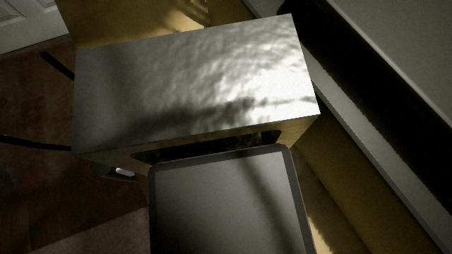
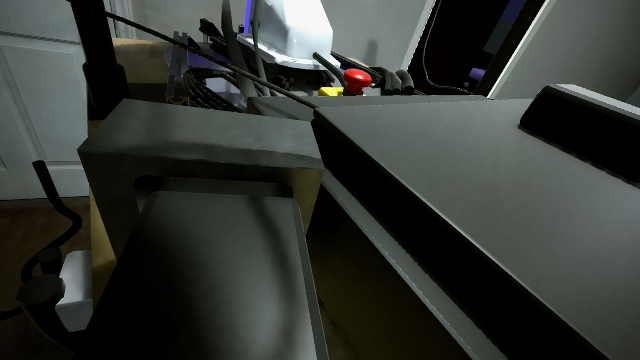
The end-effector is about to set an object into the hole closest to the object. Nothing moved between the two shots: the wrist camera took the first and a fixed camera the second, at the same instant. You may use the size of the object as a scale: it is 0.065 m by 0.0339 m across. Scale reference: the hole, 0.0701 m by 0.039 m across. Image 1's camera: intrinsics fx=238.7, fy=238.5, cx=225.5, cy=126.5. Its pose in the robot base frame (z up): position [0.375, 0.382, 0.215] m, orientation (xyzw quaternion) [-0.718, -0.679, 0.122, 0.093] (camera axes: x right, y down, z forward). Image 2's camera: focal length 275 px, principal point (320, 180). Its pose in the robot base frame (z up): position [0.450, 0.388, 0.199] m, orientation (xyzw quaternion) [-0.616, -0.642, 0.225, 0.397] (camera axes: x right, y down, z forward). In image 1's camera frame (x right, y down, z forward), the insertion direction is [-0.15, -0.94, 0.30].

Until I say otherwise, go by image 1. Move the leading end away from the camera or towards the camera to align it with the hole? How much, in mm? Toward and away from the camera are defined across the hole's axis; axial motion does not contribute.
Away, 1 mm
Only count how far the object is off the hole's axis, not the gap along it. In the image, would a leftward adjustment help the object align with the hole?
Yes
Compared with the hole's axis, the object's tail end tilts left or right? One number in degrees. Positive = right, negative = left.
+0.2
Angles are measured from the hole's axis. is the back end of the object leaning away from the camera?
no
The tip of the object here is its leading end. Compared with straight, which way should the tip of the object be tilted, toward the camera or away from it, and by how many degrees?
Toward the camera, 2.5°
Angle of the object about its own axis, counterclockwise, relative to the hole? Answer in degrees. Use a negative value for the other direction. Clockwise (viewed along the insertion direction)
-0.9
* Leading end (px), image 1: (219, 158)
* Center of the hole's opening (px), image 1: (209, 150)
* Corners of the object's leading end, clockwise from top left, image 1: (146, 162), (286, 139), (276, 155), (167, 173)
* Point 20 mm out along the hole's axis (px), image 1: (214, 190)
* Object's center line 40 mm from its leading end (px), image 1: (232, 246)
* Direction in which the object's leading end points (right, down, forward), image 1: [-0.15, -0.93, 0.35]
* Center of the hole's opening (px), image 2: (219, 210)
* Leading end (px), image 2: (228, 217)
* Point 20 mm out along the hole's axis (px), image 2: (214, 242)
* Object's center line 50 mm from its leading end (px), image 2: (217, 319)
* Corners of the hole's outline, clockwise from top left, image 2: (130, 174), (295, 184), (284, 236), (145, 235)
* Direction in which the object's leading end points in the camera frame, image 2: [-0.19, -0.59, 0.78]
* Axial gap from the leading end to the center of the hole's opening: 5 mm
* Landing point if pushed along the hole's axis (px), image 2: (229, 210)
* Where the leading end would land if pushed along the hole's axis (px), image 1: (218, 148)
